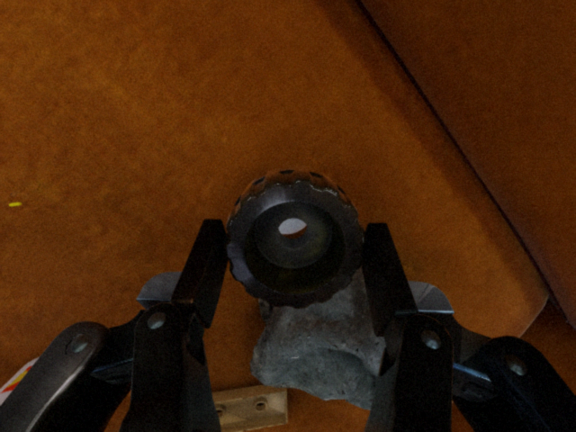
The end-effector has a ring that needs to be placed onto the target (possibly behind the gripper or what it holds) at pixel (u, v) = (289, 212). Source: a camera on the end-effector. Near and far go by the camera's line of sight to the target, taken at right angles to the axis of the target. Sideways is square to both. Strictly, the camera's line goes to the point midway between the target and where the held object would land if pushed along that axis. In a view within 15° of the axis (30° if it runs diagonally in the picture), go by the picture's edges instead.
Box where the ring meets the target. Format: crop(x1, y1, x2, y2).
crop(230, 130, 440, 340)
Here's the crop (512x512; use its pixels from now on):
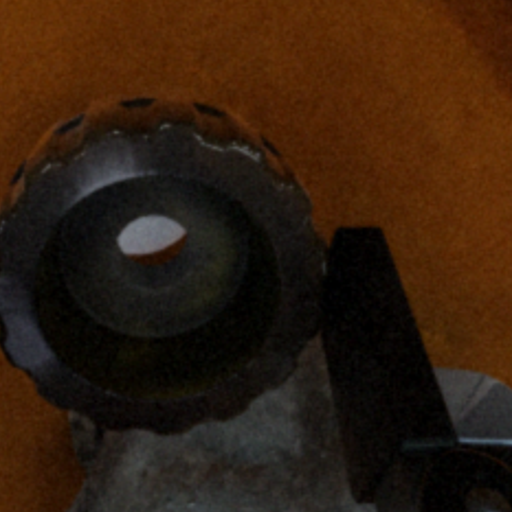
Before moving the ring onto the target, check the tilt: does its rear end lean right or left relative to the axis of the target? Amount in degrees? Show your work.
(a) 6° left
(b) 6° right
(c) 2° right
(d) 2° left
Leading end at [151, 231]
30 mm back along its center line: [157, 291]
If it were straight, that would be at [176, 289]
The difference has a component of 18.3 px left
At about 5.96 px/mm, that's 18.3 / 5.96 = 3.1 mm
Its rear end leans asin(3.1 / 30) = 6° that way, so its leading end points right
Answer: a
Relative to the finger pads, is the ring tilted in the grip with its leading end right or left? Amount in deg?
3° left
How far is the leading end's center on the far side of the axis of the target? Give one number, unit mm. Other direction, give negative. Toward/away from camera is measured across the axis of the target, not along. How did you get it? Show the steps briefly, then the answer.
Leading end at [151, 231], target at [143, 202]
Gap along the axis ≈ 8.7 mm
Pushed straight on, it lands at [146, 218]
Its miss has a component of 15.9 px away from the camera
Scale that way ≈ 4.09 px/mm
Offset = 15.9 / 4.09 = 3.9 mm
Answer: +3.9
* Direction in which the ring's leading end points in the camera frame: [-0.01, -0.30, 0.95]
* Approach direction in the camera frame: [-0.12, -0.29, 0.95]
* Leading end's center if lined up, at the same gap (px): [148, 214]
